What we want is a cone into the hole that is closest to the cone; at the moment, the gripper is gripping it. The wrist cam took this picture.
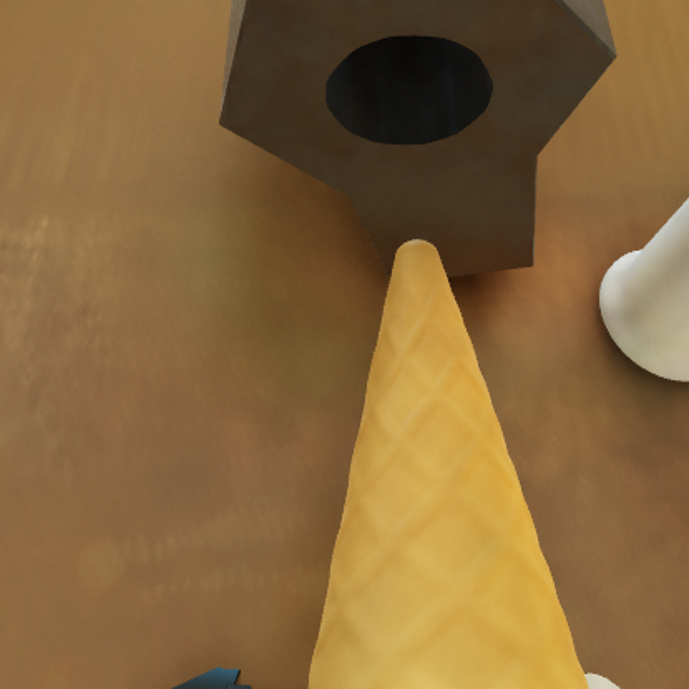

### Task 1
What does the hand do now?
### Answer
Swing the cone's tail end 3.5° toward the viewer, pivoting on its leading end. Move the cone 8.9 mm toward the viewer. Then push it straight in.
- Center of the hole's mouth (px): (408, 95)
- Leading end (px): (415, 242)
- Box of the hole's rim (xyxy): [325, 35, 491, 144]
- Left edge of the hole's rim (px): (325, 100)
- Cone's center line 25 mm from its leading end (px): (428, 427)
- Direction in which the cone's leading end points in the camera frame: [-0.03, -0.88, 0.48]
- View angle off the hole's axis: 49.5°
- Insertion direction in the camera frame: [-0.02, -0.84, 0.53]
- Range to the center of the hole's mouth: 11.2 cm
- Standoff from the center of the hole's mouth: 18.6 mm
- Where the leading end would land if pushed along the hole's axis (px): (409, 134)
